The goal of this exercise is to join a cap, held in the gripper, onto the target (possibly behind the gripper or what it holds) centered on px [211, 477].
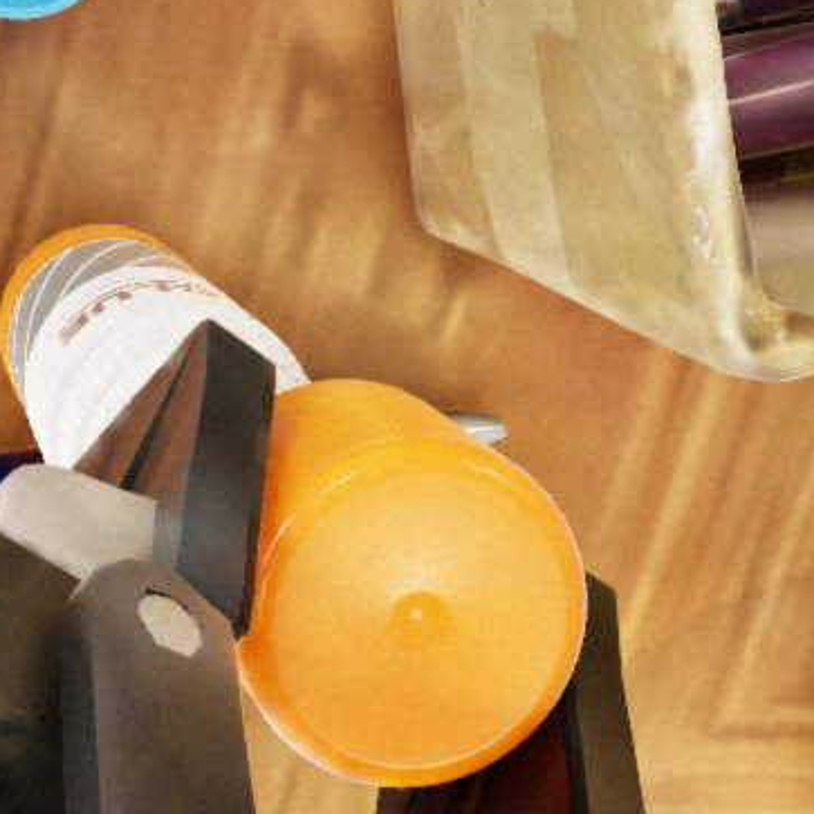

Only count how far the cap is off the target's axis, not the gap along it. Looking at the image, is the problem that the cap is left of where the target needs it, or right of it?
It's right of it.
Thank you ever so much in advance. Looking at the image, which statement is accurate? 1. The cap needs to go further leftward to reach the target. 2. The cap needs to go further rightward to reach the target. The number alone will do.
1
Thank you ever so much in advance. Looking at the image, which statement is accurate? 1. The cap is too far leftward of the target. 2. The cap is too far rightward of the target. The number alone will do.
2
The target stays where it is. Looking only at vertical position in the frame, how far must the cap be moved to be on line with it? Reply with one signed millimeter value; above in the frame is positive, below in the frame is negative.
+3.1 mm
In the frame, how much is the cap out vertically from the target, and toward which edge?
3.1 mm, toward the bottom edge
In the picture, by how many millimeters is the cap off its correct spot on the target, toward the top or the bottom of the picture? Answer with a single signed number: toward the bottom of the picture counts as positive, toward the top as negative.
+3.1 mm
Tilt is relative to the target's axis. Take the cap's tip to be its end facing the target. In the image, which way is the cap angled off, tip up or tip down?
Tip up
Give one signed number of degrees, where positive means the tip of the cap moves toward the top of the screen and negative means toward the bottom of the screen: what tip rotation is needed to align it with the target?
-2
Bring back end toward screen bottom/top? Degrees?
Toward screen top, 2°
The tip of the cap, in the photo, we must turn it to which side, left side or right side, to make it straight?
right
